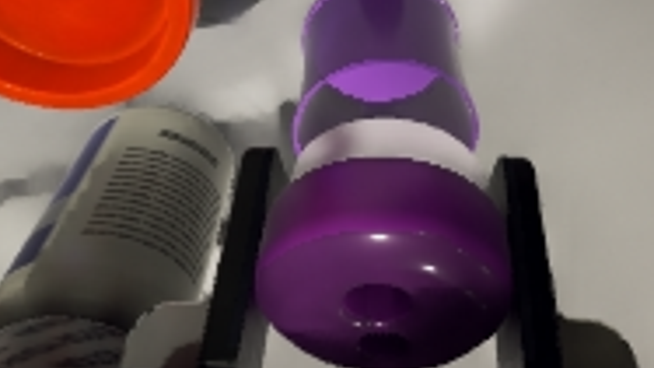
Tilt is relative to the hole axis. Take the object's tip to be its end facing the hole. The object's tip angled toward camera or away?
toward

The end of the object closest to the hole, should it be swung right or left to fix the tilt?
It should be swung left.
